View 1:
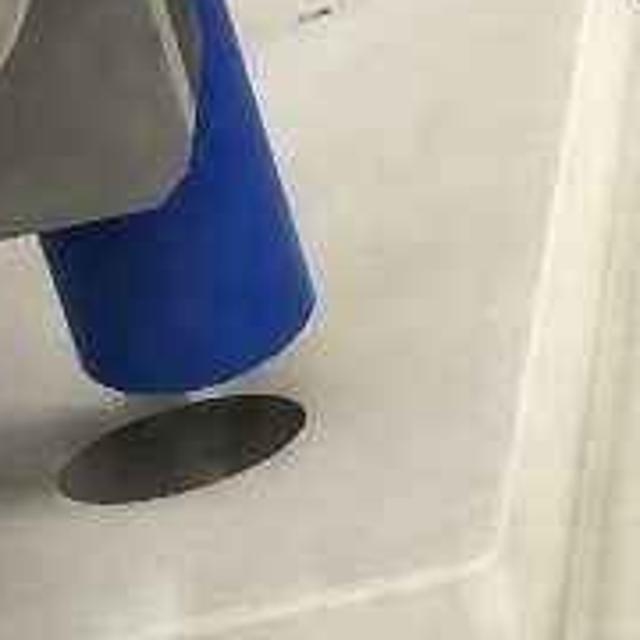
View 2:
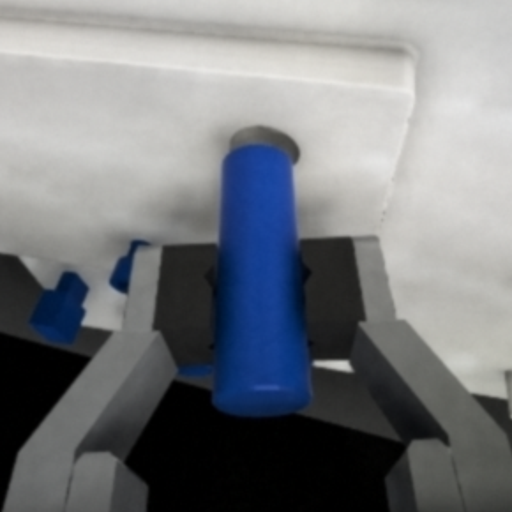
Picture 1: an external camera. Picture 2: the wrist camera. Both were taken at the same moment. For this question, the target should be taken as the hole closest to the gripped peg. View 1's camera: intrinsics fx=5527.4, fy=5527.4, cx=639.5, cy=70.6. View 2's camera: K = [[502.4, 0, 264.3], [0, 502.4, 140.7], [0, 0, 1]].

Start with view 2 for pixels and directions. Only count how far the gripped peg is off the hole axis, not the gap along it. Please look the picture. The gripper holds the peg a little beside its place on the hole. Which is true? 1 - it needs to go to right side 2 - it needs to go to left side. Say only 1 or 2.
1

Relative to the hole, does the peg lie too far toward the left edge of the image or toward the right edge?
It lies too far toward the left edge.

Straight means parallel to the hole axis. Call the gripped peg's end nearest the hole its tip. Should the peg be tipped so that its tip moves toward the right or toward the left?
Its tip should move toward the right.

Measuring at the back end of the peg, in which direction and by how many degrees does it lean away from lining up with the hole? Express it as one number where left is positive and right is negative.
-11.4°

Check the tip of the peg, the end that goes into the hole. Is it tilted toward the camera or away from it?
Away from it

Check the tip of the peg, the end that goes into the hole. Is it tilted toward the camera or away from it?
Away from it

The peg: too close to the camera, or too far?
Too close

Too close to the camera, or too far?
Too close.

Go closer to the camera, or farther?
Farther.
